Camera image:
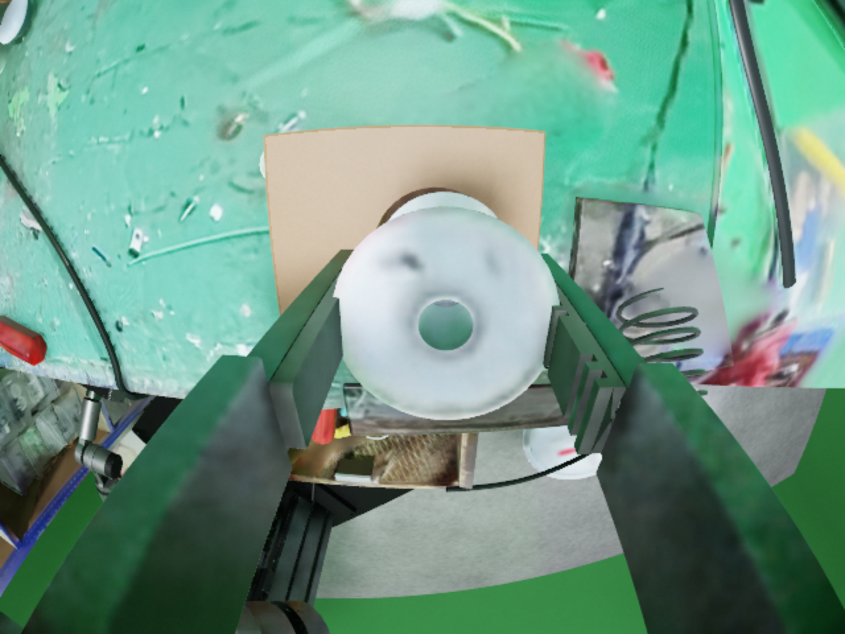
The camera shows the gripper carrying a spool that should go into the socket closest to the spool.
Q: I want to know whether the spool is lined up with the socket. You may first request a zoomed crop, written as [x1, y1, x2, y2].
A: [290, 170, 580, 460]
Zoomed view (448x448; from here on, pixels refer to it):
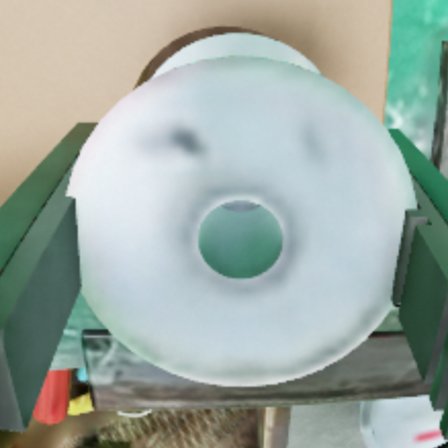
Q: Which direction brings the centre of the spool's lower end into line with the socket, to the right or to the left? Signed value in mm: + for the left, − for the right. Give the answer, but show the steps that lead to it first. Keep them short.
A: Leading end at [238, 137], socket at [225, 123]
Gap along the axis ≈ 12.4 mm
Pushed straight in, it lands at [236, 123]
Its miss has a component of 10.9 px to the right
Scale that way ≈ 4.53 px/mm
Offset = 10.9 / 4.53 = 2.4 mm
So: +2.4
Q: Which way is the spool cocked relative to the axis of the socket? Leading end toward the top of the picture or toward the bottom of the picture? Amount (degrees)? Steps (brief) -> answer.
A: Leading end at [238, 137]
50 mm back along its center line: [244, 218]
If it were straight, that would be at [250, 242]
The difference has a component of 24.1 px toward the top of the picture
At about 7.55 px/mm, that's 24.1 / 7.55 = 3.2 mm
Its back end leans asin(3.2 / 50) = 4° that way, so its leading end points toward the bottom of the picture
So: 4° down
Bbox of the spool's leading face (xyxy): [135, 33, 340, 234]
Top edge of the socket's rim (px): [226, 25]
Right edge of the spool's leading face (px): [341, 139]
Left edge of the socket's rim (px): [128, 123]
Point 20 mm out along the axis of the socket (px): [226, 148]
